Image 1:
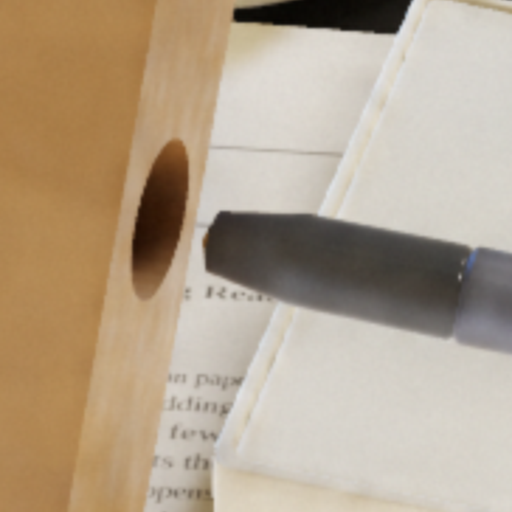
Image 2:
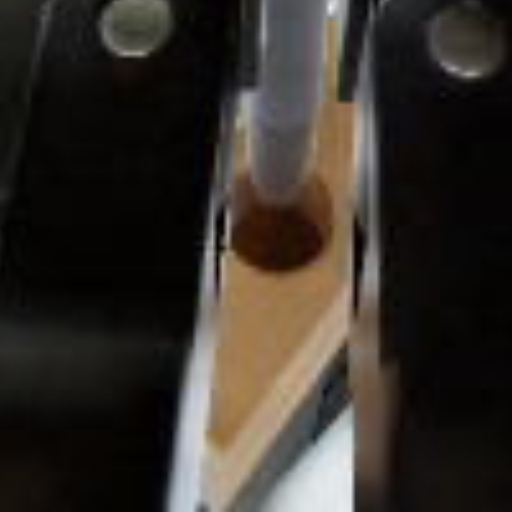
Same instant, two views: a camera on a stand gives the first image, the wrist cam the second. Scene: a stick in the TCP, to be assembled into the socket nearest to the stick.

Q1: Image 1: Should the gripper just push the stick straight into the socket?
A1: Yes. It's lined up and straight, so slide it straight in.
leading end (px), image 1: (202, 239)
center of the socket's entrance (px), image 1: (161, 219)
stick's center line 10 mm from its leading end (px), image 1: (324, 265)
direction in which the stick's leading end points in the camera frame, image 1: [-0.98, -0.21, -0.05]
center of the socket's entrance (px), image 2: (278, 215)
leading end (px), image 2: (277, 189)
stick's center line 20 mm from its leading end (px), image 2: (283, 103)
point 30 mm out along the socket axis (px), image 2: (289, 91)
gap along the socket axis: 3.2 mm
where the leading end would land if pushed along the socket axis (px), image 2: (276, 201)
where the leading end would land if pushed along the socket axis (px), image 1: (163, 231)

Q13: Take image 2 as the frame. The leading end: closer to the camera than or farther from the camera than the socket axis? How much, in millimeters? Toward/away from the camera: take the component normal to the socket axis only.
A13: 1.5 mm farther

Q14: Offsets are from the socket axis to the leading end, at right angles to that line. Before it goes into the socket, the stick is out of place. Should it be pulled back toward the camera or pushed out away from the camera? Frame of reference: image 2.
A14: Pulled back
